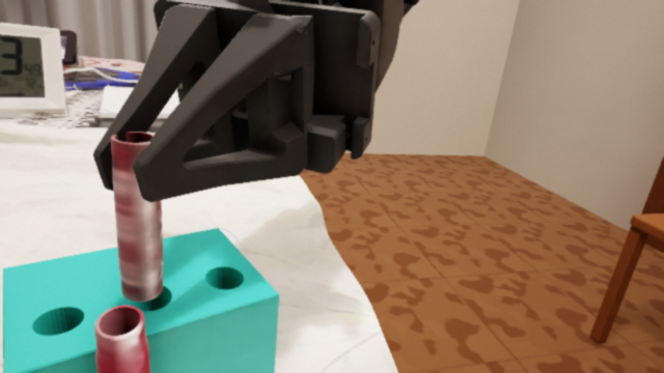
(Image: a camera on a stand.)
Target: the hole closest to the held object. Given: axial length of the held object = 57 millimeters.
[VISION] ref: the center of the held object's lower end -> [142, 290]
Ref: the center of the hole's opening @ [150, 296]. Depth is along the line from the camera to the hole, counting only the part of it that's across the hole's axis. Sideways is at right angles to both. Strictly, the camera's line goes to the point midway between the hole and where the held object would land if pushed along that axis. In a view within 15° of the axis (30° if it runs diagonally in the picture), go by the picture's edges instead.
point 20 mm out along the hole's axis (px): [147, 248]
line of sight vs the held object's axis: 55°
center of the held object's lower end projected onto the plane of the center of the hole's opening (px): [143, 299]
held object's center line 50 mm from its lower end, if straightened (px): [133, 157]
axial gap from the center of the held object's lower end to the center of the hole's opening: 3.9 mm
